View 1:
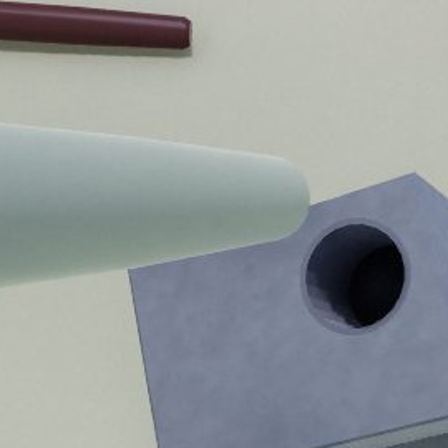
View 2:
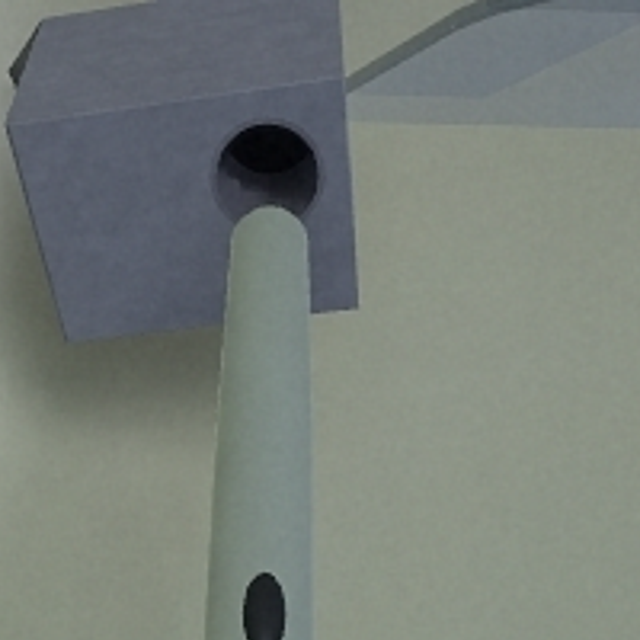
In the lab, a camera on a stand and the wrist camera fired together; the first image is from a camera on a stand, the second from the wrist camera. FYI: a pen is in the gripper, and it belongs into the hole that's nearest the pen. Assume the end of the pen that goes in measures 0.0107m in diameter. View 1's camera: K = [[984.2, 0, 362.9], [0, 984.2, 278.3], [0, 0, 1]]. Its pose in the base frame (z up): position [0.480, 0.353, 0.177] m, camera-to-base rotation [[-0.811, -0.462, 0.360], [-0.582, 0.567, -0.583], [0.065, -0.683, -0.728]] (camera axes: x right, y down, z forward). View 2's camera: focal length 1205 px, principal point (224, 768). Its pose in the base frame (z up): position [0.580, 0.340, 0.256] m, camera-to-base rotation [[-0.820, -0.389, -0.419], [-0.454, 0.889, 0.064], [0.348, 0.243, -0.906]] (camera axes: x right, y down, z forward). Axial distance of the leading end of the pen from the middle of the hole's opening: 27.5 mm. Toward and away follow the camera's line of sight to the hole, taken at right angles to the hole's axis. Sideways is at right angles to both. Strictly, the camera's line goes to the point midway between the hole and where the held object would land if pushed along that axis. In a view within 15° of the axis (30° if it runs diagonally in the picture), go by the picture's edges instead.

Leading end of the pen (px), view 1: (277, 198)
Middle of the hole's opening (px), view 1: (354, 276)
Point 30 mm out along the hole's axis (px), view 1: (265, 241)
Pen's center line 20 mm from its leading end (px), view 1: (199, 200)
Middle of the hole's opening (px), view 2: (267, 177)
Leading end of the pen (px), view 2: (269, 230)
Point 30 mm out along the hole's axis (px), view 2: (262, 281)
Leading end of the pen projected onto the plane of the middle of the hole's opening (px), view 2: (273, 138)
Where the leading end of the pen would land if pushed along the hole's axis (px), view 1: (356, 237)
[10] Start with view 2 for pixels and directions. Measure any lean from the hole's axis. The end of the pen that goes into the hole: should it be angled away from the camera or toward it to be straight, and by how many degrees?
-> Away from the camera, 13°
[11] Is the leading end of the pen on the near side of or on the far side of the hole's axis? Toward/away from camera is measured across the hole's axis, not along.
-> Near side
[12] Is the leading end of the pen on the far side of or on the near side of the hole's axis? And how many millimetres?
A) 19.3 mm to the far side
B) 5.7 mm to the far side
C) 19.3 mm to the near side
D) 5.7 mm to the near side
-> D
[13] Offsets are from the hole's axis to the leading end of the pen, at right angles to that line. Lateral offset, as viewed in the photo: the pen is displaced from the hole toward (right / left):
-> Right
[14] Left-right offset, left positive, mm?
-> -0.7 mm
